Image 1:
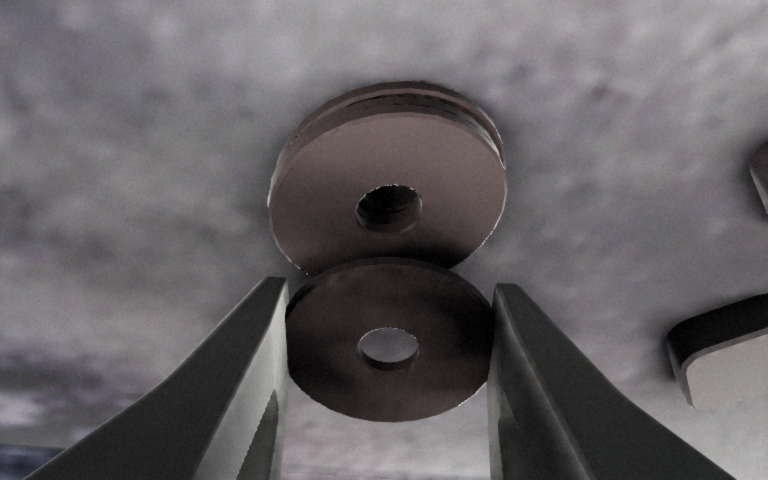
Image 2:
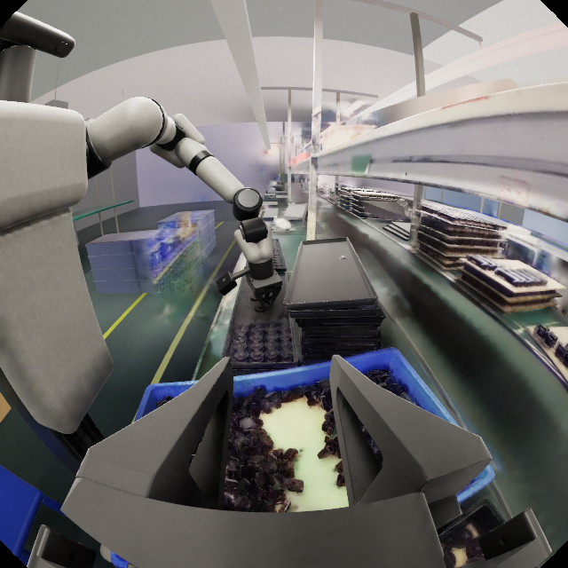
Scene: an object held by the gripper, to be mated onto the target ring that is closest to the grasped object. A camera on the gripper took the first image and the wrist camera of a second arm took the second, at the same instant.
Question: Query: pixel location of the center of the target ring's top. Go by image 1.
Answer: [389, 211]

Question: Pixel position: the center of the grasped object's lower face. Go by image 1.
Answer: [389, 339]

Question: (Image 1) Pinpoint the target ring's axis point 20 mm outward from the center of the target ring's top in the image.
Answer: [418, 341]

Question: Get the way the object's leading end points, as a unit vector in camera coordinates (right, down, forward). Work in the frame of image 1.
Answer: [0.02, -0.62, 0.79]

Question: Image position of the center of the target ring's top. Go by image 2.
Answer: [260, 307]

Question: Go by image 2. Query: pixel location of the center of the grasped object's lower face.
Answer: [267, 304]

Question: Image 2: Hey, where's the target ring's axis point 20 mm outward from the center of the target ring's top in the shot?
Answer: [259, 300]

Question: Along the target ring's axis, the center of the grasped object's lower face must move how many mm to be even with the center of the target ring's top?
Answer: 4.6 mm

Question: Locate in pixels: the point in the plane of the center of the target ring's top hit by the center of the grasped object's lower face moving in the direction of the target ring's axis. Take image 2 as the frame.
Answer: [267, 306]

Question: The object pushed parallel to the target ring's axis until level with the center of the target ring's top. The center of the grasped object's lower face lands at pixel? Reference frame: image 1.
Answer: [384, 313]

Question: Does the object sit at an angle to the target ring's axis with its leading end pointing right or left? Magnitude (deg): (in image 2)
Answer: Right, 4°

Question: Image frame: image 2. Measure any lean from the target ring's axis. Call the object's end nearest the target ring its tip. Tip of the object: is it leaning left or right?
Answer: Right.

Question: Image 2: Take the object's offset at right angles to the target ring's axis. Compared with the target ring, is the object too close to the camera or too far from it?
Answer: Too far

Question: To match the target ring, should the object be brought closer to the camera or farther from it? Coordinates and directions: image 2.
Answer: Closer

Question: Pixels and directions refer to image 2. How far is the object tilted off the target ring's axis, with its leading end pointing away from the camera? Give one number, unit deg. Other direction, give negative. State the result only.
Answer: 11

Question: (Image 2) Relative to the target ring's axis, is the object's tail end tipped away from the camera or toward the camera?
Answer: Toward

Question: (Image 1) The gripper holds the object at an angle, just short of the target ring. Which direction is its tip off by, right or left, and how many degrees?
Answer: Right, 8 degrees

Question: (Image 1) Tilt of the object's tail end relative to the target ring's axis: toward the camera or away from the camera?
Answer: Toward
